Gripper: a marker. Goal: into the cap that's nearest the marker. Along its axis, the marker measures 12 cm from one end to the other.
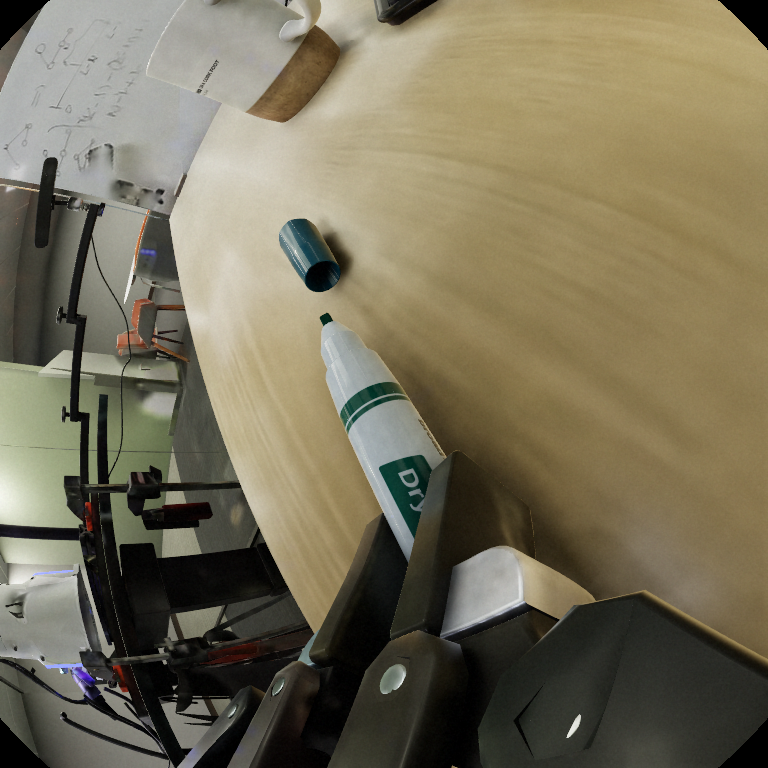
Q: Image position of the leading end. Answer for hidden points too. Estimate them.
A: [324, 316]
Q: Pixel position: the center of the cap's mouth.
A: [322, 276]
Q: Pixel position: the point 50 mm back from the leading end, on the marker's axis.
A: [396, 449]
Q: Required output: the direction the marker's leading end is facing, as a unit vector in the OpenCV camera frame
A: [-0.43, -0.72, 0.54]
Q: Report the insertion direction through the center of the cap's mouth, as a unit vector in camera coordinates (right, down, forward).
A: [-0.44, -0.73, 0.53]
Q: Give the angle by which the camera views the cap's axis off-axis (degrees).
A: 38°
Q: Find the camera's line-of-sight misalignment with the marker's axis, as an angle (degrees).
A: 43°
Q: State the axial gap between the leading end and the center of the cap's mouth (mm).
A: 21 mm
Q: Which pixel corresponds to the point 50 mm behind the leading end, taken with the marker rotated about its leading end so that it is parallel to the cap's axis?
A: [398, 449]
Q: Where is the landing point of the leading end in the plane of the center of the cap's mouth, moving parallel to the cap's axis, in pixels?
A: [305, 280]
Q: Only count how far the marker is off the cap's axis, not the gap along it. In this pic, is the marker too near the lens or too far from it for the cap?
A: Too near
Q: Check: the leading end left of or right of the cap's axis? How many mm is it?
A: left, 6 mm
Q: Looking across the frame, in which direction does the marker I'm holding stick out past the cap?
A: To the left.
